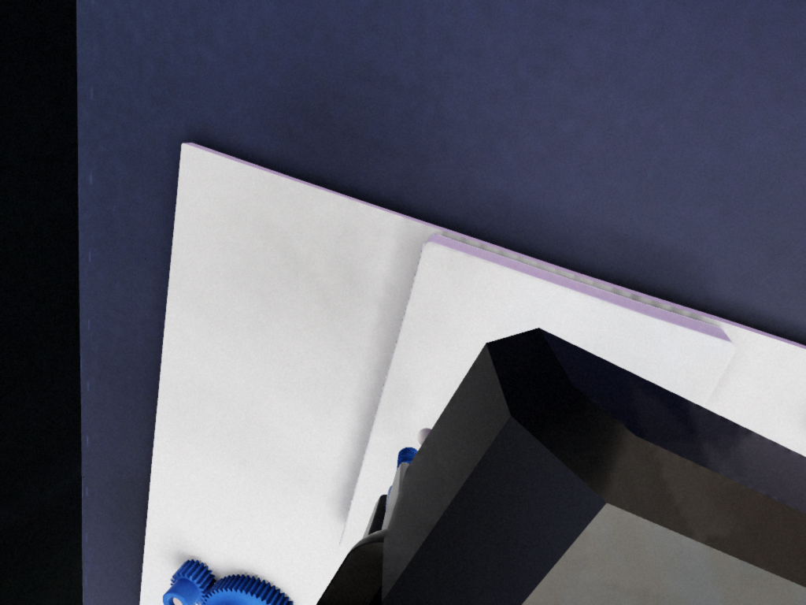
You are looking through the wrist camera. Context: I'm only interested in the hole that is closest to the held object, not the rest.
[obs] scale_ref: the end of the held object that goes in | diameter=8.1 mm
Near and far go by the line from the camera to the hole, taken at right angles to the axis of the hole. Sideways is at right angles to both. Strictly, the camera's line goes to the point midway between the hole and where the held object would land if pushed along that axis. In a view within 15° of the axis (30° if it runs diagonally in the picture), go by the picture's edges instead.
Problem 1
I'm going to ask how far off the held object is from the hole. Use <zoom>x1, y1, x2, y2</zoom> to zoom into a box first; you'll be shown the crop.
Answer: <zoom>360, 410, 460, 510</zoom>
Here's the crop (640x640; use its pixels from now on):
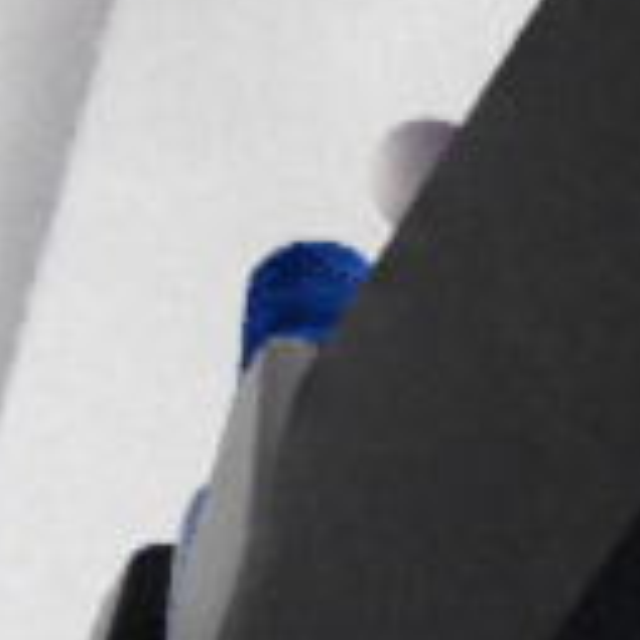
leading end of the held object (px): x=314, y=291
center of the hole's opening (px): x=437, y=185
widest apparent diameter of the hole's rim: 149 px
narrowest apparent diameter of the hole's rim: 120 px
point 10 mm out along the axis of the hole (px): x=397, y=275
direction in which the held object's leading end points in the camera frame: [0.06, -0.37, 0.93]
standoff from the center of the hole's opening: 14 mm
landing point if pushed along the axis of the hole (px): x=375, y=165
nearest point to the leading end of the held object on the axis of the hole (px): x=380, y=313

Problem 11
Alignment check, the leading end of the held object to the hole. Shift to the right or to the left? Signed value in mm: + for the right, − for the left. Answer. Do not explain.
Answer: +4

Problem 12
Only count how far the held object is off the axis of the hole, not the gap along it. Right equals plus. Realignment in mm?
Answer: 4 mm

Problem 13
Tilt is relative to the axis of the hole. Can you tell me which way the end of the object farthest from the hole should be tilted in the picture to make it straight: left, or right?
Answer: Left

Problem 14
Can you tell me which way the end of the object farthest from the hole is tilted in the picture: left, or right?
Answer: Right
